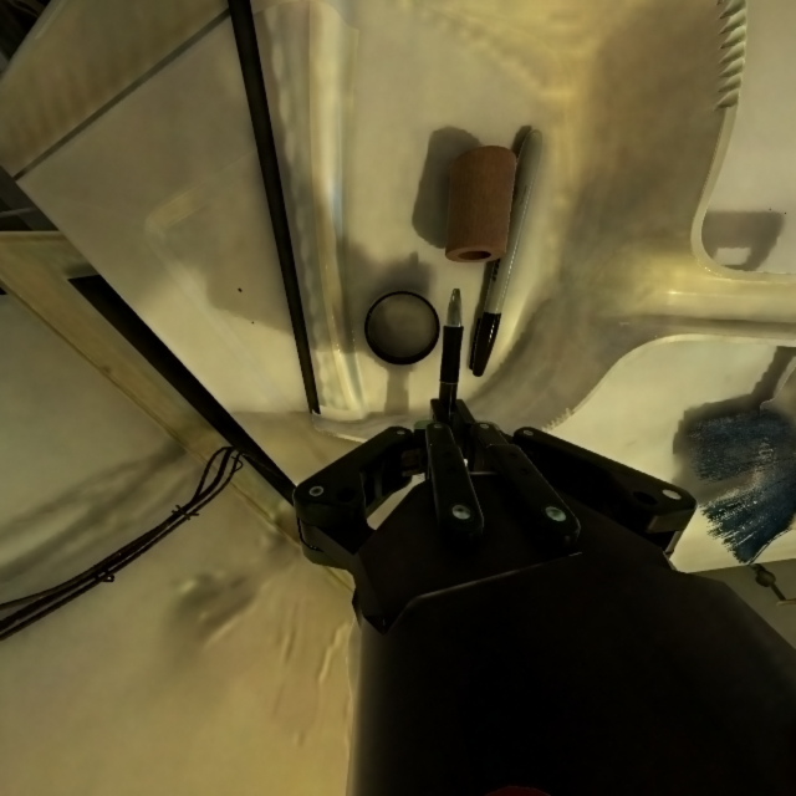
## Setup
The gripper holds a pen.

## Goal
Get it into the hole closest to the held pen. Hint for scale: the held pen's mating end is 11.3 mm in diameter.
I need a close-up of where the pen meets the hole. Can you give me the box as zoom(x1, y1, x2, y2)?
zoom(360, 220, 510, 370)
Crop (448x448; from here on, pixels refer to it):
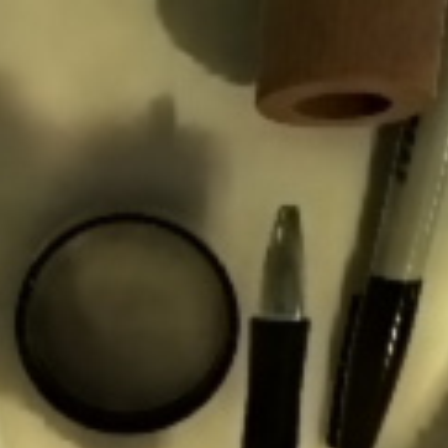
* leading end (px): (289, 205)
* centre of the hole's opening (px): (342, 106)
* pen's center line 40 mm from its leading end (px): (272, 427)
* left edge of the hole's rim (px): (292, 107)
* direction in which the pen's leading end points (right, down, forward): [0.00, -0.93, -0.37]
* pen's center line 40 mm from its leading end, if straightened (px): (270, 432)
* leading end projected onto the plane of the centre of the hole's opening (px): (297, 98)
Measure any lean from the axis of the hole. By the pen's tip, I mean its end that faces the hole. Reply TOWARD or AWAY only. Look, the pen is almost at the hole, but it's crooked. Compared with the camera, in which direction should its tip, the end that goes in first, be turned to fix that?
AWAY
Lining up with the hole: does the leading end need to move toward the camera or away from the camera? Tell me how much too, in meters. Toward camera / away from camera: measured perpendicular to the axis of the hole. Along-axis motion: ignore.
Unclear from this view: probably between 0.0010 m away and 0.0120 m away. I'd look again from closer, or from another side.
